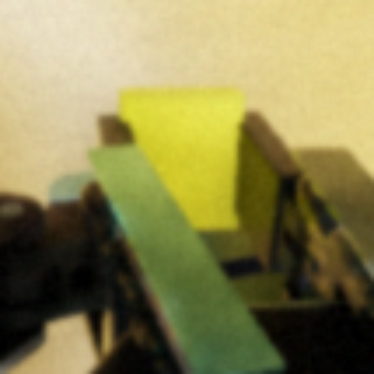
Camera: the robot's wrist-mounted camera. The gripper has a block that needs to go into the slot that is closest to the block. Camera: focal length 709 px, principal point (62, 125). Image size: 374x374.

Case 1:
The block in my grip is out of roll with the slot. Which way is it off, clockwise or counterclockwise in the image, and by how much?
Clockwise, by 11°.
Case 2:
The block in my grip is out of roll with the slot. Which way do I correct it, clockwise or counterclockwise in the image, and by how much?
Counterclockwise, by 11°.
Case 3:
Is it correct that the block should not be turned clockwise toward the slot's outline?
Yes
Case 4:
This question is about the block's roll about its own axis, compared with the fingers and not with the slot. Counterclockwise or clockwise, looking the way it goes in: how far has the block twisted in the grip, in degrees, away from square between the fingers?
clockwise, 5 degrees
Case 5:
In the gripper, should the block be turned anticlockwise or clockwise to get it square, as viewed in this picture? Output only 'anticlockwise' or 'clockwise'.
anticlockwise
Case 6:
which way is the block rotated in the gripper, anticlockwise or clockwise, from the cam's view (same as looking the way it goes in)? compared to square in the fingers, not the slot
clockwise
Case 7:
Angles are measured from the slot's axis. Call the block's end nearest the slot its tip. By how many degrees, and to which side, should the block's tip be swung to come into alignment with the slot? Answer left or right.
9 degrees, right
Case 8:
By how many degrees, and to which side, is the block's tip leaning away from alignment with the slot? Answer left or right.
9 degrees, left
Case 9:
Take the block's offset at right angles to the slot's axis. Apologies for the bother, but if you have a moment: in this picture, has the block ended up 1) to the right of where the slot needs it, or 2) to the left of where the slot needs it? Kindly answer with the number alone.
2
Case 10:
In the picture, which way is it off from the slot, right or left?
left
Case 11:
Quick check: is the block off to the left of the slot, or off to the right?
It's off to the left.
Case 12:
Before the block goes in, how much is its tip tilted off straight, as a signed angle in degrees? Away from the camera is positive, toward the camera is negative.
+5°
